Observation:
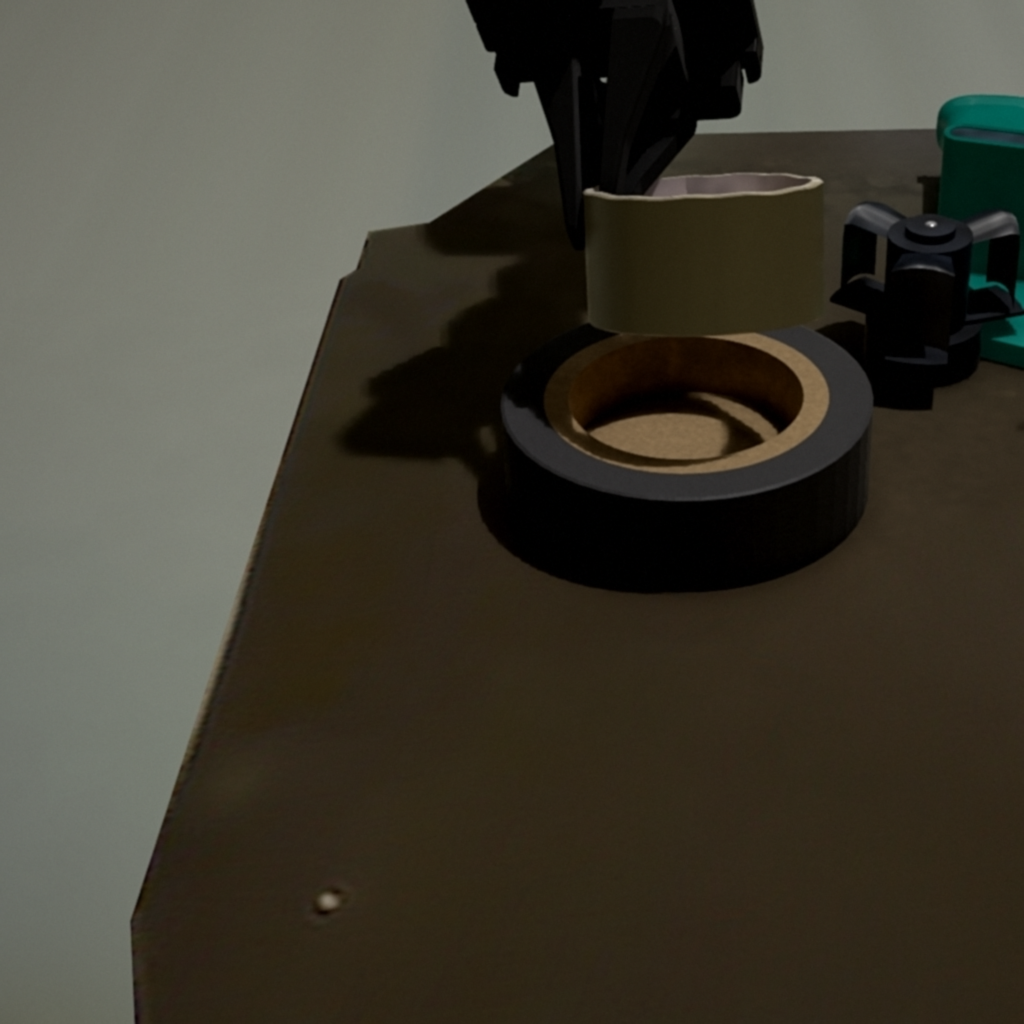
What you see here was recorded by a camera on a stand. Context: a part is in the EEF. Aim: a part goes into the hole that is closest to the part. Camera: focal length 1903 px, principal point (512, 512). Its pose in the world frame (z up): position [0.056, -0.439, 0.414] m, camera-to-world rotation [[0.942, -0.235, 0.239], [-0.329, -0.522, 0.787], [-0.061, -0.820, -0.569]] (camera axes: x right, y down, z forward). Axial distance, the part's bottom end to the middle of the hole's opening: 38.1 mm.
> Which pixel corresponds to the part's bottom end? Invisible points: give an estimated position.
(705, 317)

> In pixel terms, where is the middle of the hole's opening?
(685, 394)

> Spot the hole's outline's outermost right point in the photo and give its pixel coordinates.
(803, 393)

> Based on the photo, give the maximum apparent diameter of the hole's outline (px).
235 px

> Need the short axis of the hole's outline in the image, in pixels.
122 px

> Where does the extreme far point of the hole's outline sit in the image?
(685, 336)

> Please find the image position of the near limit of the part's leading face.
(705, 336)

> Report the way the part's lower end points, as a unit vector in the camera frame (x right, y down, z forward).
[0.05, 0.97, 0.25]

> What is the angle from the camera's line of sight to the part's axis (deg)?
81°

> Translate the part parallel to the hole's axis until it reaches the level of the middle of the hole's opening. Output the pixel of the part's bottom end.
(706, 407)

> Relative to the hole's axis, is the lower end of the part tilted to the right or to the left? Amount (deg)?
Right, 1°

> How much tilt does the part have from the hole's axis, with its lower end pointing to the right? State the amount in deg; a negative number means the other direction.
1

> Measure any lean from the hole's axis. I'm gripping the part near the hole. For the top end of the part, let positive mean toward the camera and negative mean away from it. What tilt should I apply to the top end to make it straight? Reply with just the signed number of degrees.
20

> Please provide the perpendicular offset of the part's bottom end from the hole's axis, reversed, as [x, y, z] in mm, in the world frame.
[-3.4, 11.4, 0.0]

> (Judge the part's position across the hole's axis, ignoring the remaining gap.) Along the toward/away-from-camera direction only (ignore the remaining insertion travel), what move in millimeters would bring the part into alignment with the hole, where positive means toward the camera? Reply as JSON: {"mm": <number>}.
{"mm": -9.1}

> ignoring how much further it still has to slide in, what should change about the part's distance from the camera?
make it farther

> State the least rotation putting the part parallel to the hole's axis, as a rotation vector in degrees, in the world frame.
[19, -7, 0]

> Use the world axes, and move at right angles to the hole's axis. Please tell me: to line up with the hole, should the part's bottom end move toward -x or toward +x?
-x

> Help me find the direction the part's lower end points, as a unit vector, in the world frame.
[-0.12, -0.32, -0.94]

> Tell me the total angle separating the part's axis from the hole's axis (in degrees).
20°
